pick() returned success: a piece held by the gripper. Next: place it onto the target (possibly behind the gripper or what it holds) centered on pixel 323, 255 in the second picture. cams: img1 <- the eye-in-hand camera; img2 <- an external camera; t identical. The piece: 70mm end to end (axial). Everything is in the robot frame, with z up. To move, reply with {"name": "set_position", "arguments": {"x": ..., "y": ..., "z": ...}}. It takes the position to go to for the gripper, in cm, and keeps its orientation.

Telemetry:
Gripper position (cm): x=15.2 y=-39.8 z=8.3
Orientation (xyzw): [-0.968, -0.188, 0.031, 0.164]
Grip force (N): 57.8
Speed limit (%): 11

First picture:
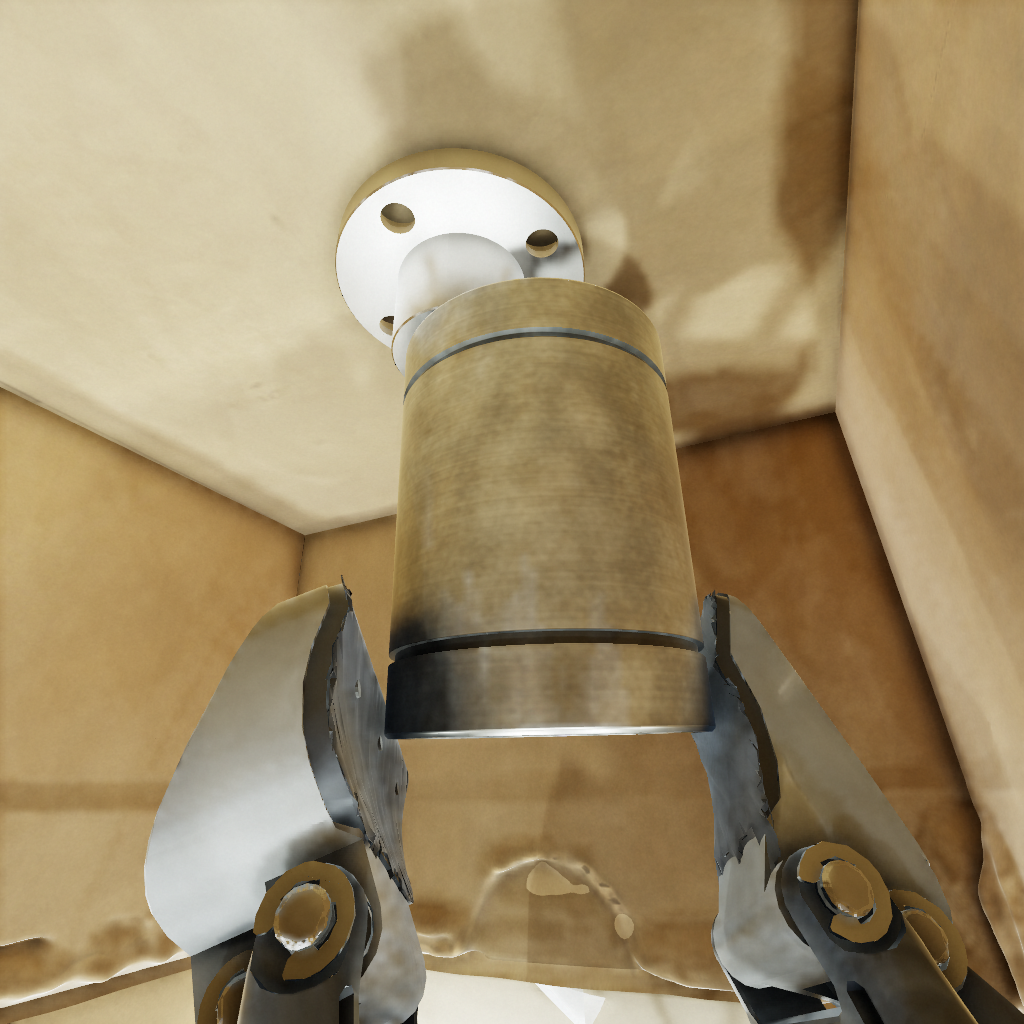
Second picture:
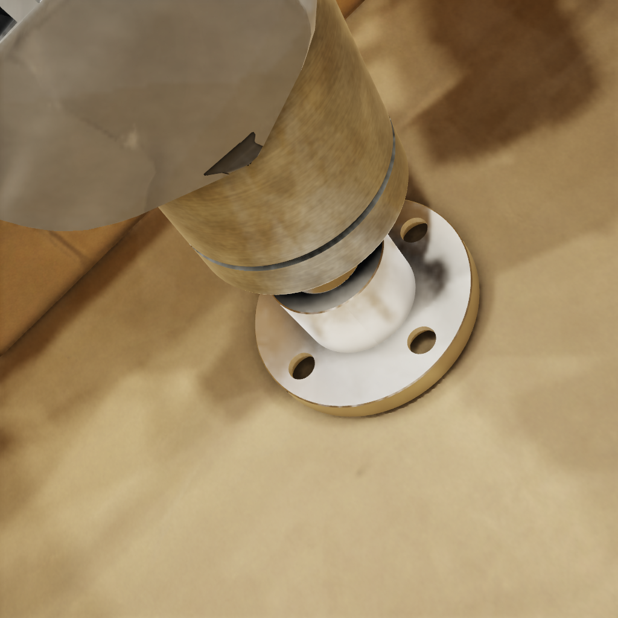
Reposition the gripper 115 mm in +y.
{"name": "set_position", "arguments": {"x": 15.2, "y": -28.3, "z": 8.3}}
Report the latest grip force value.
57.8 N
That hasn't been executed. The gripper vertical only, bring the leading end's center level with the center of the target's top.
{"name": "set_position", "arguments": {"x": 15.2, "y": -39.8, "z": 7.9}}
